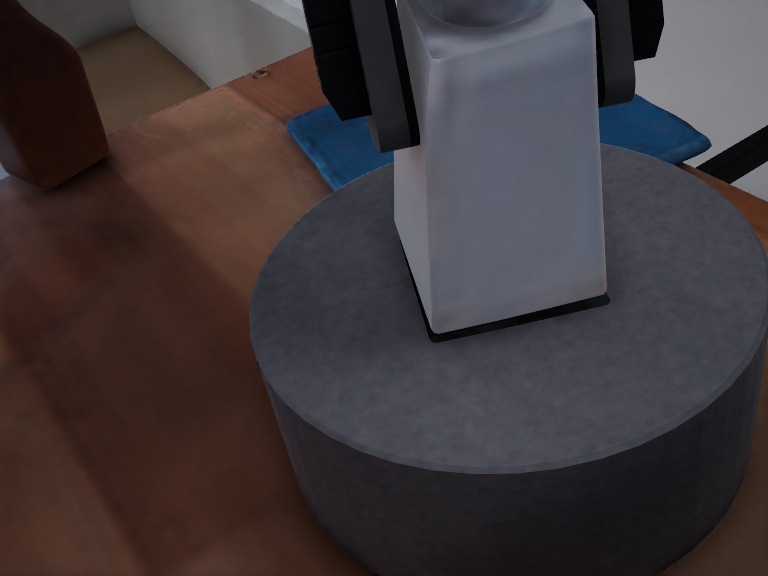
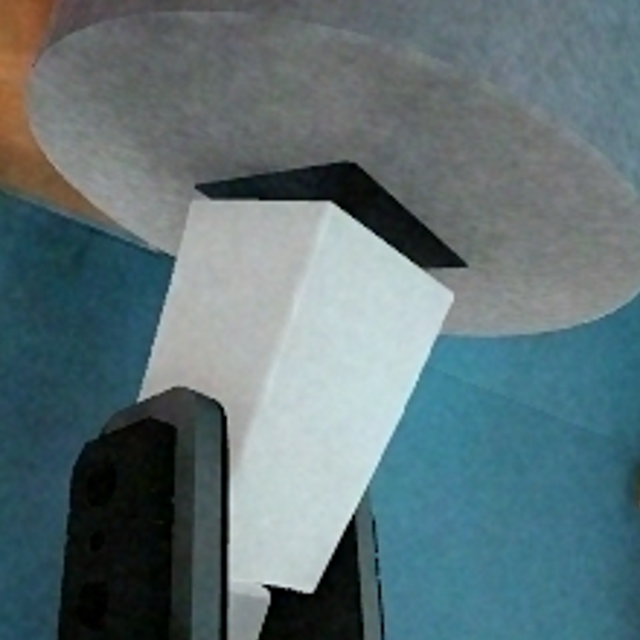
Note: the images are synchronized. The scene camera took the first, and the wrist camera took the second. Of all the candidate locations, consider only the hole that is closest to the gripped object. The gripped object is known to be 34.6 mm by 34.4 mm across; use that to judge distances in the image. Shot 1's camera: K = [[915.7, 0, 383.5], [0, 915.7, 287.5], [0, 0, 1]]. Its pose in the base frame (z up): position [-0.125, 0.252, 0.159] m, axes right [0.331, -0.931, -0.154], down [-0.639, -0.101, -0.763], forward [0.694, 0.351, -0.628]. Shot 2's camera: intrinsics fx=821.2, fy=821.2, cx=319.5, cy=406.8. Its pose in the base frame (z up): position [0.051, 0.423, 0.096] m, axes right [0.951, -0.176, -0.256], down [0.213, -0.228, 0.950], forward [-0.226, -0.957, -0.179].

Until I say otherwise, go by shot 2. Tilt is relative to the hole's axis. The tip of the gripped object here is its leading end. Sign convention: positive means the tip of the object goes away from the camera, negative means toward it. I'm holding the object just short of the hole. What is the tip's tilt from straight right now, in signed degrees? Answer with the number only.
-6
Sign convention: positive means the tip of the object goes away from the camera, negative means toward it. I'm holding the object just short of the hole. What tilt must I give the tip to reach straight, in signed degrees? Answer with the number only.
6
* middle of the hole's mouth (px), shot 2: (332, 226)
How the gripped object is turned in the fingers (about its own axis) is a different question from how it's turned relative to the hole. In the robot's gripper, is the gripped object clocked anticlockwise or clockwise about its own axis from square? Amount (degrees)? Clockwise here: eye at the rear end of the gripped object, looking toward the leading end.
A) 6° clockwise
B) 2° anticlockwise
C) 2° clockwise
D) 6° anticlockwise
B
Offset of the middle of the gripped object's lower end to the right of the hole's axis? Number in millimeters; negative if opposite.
-0.4
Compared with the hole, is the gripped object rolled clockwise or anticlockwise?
anticlockwise
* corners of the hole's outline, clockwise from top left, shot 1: (399, 238), (556, 203), (612, 303), (430, 344)
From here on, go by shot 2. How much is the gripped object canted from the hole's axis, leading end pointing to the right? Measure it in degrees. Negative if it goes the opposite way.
4
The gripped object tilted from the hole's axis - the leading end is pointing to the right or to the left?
right
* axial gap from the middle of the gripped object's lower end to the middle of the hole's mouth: 3.7 mm
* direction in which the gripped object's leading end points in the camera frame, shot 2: [0.33, -0.94, 0.08]
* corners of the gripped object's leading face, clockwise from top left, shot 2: (188, 196), (331, 197), (459, 293), (319, 278)
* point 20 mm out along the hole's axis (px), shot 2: (301, 336)
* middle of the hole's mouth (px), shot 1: (498, 268)
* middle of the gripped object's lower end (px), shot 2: (324, 245)
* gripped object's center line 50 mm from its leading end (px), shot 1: (486, 35)
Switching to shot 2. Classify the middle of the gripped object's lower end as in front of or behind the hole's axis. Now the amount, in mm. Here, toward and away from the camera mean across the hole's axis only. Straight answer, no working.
in front, 0.2 mm
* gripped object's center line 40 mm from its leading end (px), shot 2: (243, 468)
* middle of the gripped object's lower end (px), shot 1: (494, 255)
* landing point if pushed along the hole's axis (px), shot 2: (329, 225)
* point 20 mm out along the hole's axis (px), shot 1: (490, 187)
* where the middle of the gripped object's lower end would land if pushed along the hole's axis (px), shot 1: (496, 269)
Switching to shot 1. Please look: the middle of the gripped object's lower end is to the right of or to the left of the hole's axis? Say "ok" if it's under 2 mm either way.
ok
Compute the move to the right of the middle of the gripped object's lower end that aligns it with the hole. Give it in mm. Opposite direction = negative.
0.4
